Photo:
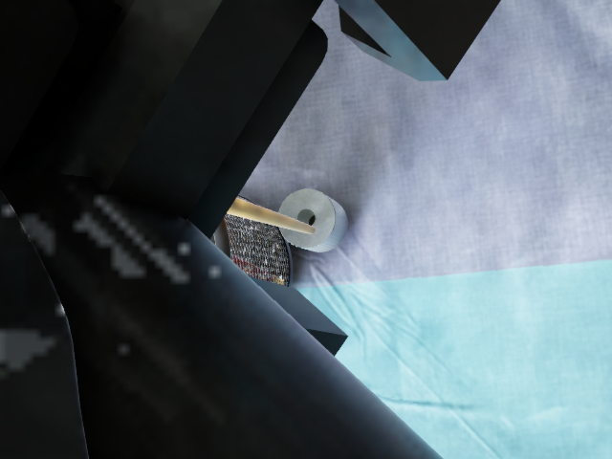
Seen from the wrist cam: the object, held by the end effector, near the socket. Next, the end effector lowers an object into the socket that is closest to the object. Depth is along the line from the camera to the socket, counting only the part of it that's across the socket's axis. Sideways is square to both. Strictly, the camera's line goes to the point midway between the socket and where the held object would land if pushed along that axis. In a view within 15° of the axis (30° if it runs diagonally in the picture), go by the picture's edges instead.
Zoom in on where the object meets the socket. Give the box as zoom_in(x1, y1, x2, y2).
zoom_in(270, 180, 370, 280)
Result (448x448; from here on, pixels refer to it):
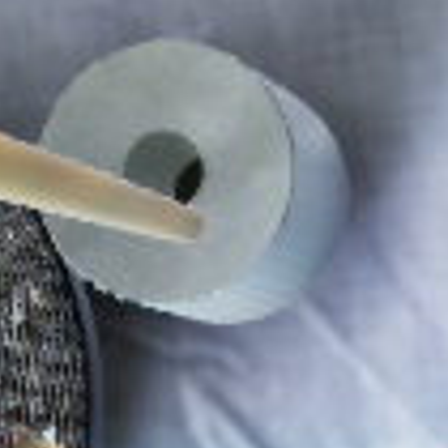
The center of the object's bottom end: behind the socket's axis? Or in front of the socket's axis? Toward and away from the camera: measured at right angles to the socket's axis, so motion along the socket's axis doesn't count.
In front
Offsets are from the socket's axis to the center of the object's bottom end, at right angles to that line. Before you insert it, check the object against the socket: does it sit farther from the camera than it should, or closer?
Closer
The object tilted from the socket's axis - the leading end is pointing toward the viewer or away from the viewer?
Toward
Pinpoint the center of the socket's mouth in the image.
(163, 171)
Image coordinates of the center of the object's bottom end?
(190, 226)
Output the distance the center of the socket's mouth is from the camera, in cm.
31.6 cm
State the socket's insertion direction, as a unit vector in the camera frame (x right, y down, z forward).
[0.25, 0.10, 0.96]
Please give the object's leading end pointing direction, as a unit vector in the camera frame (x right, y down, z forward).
[0.43, 0.13, 0.89]
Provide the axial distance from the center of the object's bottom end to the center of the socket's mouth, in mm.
4.9 mm
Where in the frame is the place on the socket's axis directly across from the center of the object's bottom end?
(151, 166)
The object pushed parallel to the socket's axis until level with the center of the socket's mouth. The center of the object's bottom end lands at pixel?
(201, 230)
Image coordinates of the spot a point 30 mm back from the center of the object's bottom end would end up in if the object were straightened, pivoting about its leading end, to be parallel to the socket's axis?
(114, 196)
